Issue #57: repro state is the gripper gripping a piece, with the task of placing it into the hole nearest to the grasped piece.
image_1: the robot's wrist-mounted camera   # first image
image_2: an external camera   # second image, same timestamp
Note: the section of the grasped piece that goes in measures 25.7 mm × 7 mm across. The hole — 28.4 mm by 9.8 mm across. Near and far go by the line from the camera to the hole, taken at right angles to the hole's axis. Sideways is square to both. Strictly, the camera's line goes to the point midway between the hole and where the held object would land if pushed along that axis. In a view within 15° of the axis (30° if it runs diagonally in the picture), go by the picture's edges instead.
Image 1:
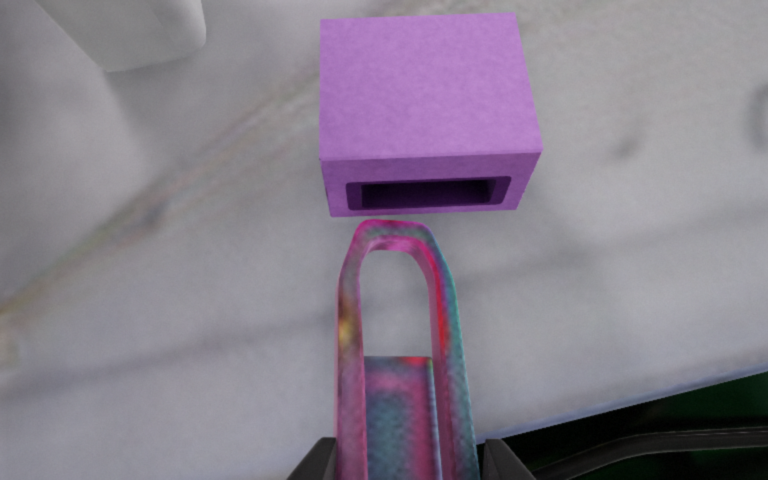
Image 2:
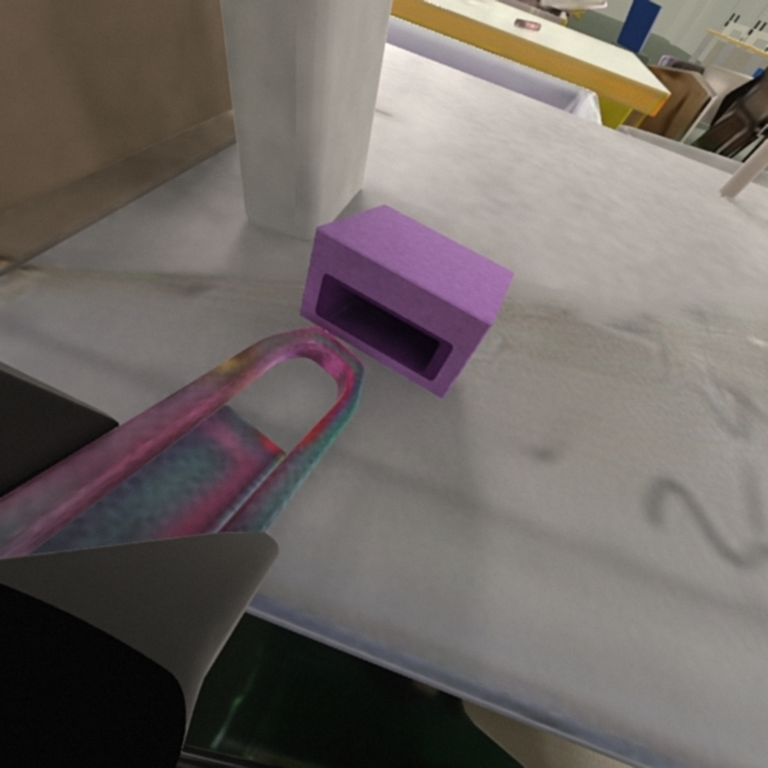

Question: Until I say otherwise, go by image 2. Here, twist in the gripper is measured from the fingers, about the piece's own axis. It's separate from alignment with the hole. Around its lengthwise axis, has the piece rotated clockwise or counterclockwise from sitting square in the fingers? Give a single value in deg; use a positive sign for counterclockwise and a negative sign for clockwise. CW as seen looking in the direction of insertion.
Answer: -15
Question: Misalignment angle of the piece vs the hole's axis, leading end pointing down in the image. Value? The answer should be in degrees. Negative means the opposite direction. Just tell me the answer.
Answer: 0
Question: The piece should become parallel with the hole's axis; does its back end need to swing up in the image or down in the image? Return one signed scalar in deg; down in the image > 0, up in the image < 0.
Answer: 0
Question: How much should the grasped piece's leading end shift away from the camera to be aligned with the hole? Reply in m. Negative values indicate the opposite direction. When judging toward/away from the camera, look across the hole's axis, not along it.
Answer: -0.0141
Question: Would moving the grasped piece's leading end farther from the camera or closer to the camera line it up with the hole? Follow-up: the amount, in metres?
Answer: 0.0141 m closer
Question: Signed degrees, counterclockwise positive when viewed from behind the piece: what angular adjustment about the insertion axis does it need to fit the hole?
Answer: +13
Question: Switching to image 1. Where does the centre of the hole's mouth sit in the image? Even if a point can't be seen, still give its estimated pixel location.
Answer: (427,194)
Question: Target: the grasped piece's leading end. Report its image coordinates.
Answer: (391,226)
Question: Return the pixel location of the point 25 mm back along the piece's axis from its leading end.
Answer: (397,330)
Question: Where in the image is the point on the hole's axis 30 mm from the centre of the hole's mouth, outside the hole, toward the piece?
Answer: (439,330)
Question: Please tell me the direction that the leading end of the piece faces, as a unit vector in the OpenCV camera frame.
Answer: [-0.05, -0.90, 0.43]
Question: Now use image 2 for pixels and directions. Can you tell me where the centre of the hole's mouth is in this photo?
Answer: (379,328)
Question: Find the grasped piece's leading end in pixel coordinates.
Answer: (338,352)
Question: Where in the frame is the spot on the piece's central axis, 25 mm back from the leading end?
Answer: (276,409)
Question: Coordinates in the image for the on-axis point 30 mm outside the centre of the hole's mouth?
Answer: (306,399)
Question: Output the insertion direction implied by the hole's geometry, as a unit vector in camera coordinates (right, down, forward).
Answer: [0.41, -0.53, 0.75]
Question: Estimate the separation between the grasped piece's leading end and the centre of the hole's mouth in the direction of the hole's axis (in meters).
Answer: 0.0011
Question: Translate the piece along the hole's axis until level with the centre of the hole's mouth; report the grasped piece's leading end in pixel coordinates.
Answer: (340,350)
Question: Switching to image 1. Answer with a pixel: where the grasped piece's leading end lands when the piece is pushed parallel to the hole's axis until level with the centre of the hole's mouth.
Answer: (391,222)
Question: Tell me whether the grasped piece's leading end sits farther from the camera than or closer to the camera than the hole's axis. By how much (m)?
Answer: 0.0116 m farther
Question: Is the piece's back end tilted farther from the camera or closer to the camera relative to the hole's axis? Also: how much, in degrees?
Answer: 0°
